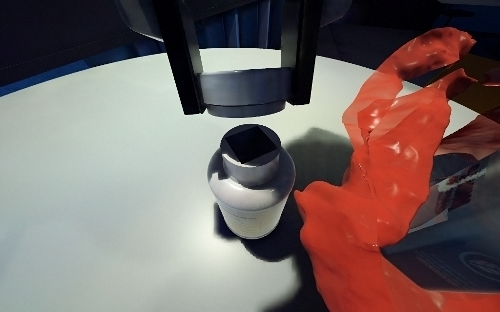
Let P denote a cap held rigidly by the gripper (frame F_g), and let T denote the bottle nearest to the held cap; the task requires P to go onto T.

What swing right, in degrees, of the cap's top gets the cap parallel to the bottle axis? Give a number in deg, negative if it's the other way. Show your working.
Leading end at (246, 107)
10 mm back along its center line: (244, 84)
If it were straight, that would be at (245, 86)
The difference has a component of 0.7 px left
At about 2.3 px/mm, that's 0.7 / 2.3 = 0.3 mm
Its top leans asin(0.3 / 10) = 2° that way, so its leading end points right
Answer: 2

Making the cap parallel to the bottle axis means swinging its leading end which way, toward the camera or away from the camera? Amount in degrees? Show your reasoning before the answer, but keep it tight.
If it were straight, the cap would be seen about 57° from end-on
It's seen about 78° from end-on
Its top leans 78 - 57 = 21° away from the camera, so its leading end points toward the camera
Answer: 21° away

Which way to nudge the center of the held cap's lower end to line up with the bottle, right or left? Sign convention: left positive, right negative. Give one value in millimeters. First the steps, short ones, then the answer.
Leading end at (246, 107), bottle at (250, 142)
Gap along the axis ≈ 16.3 mm
Pushed straight on, it lands at (247, 133)
Its miss has a component of 2.9 px left
Scale that way ≈ 1.85 px/mm
Offset = 2.9 / 1.85 = 1.6 mm
Answer: -1.6

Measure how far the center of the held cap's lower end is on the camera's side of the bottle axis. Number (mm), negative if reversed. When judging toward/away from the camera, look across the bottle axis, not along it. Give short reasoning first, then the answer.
Leading end at (246, 107), bottle at (250, 142)
Gap along the axis ≈ 16.3 mm
Pushed straight on, it lands at (247, 133)
Its miss has a component of 9.6 px away from the camera
Scale that way ≈ 1.28 px/mm
Offset = 9.6 / 1.28 = 7.5 mm
Answer: -7.5

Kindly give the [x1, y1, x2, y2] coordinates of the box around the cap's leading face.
[207, 100, 285, 117]

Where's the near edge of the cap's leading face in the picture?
(245, 117)

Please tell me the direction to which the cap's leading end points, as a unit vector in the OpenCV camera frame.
[0.06, 0.87, 0.49]

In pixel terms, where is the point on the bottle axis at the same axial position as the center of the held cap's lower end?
(250, 116)

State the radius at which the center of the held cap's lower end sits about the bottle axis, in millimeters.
7.7
